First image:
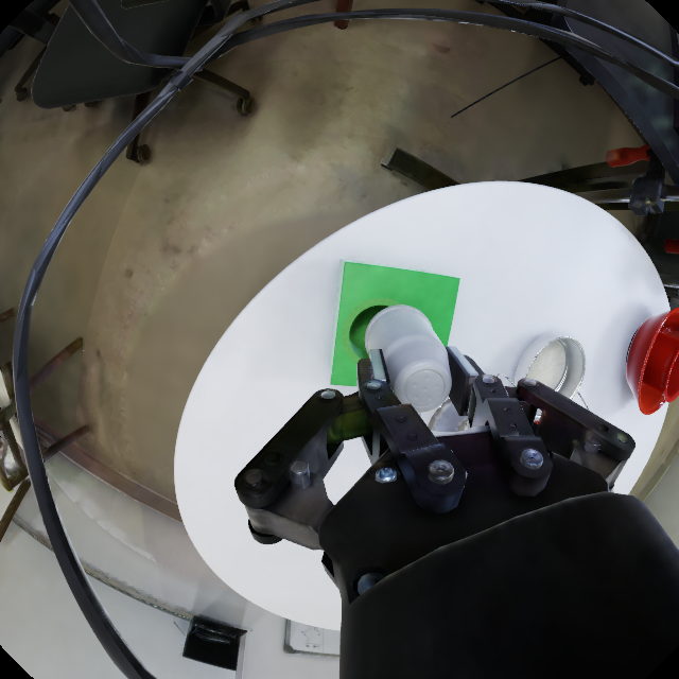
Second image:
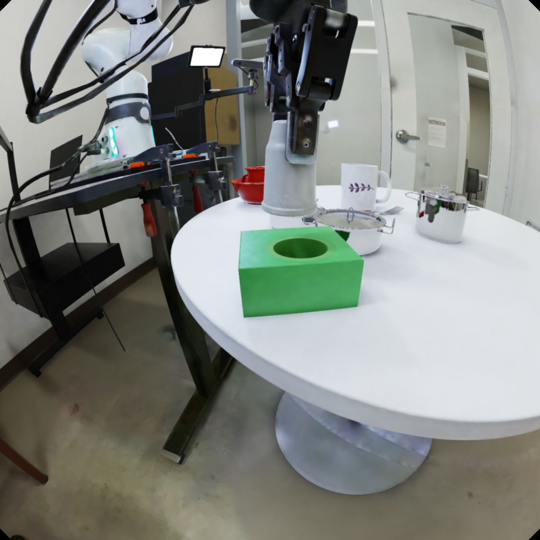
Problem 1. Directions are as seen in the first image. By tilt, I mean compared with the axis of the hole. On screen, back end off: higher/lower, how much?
Lower, 2°
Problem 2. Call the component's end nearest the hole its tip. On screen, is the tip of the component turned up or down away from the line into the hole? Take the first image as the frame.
up
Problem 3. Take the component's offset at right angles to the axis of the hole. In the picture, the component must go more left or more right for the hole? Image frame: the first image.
More left
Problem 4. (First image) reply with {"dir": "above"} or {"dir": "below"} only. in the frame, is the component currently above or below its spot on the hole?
{"dir": "above"}
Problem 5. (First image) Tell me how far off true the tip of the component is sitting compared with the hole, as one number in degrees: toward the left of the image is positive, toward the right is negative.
-5°
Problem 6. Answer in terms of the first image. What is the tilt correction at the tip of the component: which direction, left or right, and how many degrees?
Left, 5°
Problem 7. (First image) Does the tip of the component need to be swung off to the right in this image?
No.
